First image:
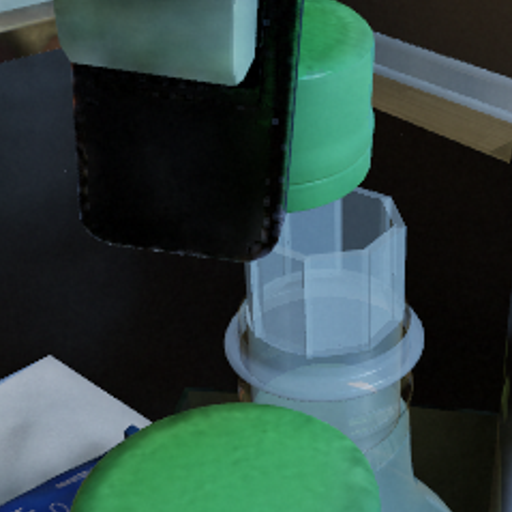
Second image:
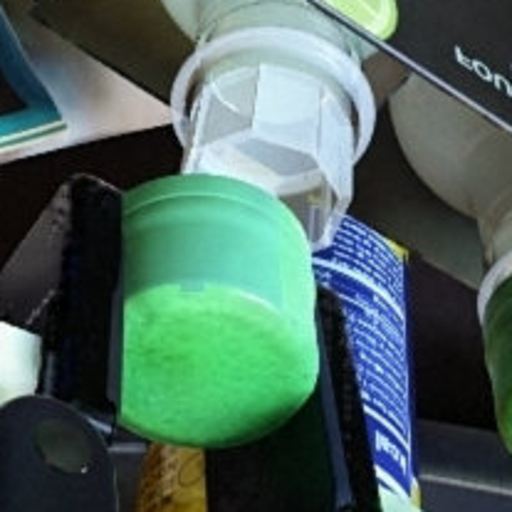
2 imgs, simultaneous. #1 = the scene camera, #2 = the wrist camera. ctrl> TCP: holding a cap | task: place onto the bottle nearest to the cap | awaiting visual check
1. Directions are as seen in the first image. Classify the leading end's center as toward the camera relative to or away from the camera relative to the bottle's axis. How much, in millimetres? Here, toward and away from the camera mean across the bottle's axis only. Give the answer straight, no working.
away, 5 mm
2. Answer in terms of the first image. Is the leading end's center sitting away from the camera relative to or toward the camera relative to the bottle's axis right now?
away
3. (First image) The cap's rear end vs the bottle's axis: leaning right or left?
right
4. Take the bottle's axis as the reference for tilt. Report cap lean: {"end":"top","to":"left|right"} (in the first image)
{"end":"top","to":"right"}
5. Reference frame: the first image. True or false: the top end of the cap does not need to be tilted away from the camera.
False
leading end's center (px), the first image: (267, 155)
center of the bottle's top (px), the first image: (322, 219)
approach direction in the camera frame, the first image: [-0.03, 0.88, 0.48]
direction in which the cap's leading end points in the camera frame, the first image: [-0.09, 0.82, 0.57]
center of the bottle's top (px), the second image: (261, 199)
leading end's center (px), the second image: (197, 259)
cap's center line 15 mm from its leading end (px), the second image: (198, 356)
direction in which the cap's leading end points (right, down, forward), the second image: [0.08, -0.53, 0.84]
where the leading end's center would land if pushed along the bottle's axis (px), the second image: (204, 222)
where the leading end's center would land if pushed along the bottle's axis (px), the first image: (269, 203)
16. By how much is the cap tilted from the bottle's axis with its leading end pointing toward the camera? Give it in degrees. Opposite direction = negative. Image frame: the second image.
-1
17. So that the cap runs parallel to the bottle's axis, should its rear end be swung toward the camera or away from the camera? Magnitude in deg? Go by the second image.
away, 1°
